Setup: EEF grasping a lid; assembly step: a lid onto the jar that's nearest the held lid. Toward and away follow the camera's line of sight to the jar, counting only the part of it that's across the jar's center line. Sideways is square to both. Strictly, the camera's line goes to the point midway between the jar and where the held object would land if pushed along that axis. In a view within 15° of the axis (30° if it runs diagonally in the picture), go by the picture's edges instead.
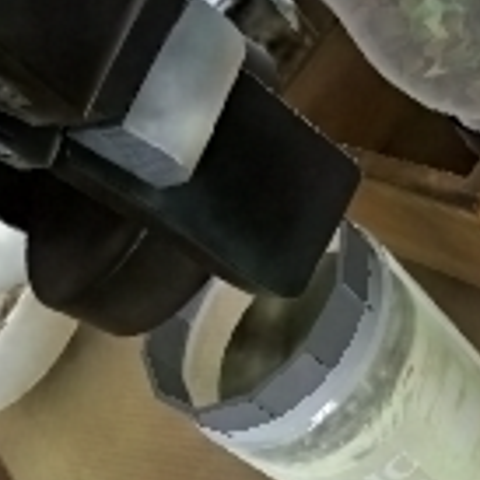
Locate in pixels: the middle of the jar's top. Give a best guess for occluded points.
[235, 292]

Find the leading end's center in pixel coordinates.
[173, 184]

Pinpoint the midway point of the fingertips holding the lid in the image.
[224, 238]

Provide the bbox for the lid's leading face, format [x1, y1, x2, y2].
[85, 45, 286, 338]

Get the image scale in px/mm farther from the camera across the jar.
3.4

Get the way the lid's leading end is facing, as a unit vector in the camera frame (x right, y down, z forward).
[0.75, 0.30, 0.59]

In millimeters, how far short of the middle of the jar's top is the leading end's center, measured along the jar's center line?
23 mm

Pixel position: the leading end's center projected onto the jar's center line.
[143, 221]

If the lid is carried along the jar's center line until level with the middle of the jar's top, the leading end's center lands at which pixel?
[264, 259]

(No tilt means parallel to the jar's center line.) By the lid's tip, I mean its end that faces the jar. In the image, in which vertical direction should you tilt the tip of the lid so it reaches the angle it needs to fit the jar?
Down

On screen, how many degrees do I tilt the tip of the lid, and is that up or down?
10°, down

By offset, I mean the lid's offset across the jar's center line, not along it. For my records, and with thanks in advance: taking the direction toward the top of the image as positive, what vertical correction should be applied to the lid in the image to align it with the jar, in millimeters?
-8 mm

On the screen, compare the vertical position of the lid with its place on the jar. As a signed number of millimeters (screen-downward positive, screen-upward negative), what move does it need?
+8 mm

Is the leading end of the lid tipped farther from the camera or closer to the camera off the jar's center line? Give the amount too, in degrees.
Closer, 3°

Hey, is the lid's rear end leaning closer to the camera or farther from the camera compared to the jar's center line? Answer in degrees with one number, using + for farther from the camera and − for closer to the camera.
+3
